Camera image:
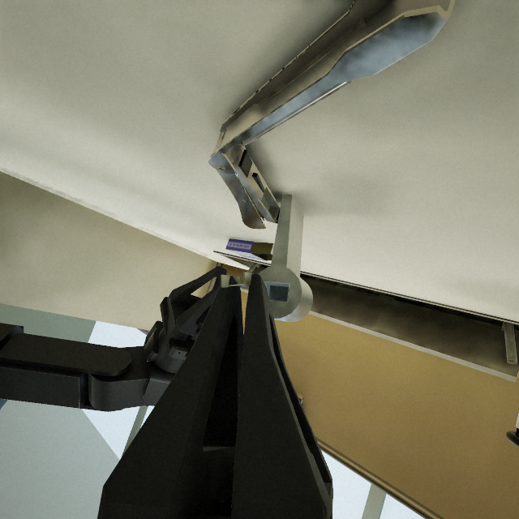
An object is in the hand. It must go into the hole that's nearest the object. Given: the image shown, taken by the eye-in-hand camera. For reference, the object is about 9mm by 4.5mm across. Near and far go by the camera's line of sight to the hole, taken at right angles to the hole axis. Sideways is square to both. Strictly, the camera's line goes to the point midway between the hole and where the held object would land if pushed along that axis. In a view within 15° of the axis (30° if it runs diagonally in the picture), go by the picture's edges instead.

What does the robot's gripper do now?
Tilt the object's back end 4.6° toward the top of the picture and 9.6° to the far side, pivoting on its leading end. Roll it 11.1° clockwise, as seen from its back end. Then guide it straight in.

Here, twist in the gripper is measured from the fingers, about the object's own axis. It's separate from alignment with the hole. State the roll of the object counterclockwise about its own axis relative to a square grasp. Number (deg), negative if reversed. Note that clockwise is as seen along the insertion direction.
1.3

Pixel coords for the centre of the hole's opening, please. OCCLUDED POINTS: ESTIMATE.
[275, 291]

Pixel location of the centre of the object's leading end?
[249, 280]

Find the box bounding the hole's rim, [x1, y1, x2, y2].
[261, 282, 289, 301]

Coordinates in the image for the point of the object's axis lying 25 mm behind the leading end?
[232, 279]

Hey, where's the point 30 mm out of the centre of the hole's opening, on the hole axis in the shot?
[257, 282]

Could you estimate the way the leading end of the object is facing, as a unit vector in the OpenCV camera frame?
[0.20, 0.08, 0.98]

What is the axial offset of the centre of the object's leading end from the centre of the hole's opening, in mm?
35.6 mm

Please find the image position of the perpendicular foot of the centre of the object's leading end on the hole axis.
[253, 280]

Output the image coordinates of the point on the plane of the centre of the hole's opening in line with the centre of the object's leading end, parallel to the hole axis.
[272, 291]

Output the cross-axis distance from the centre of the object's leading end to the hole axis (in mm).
1.8 mm
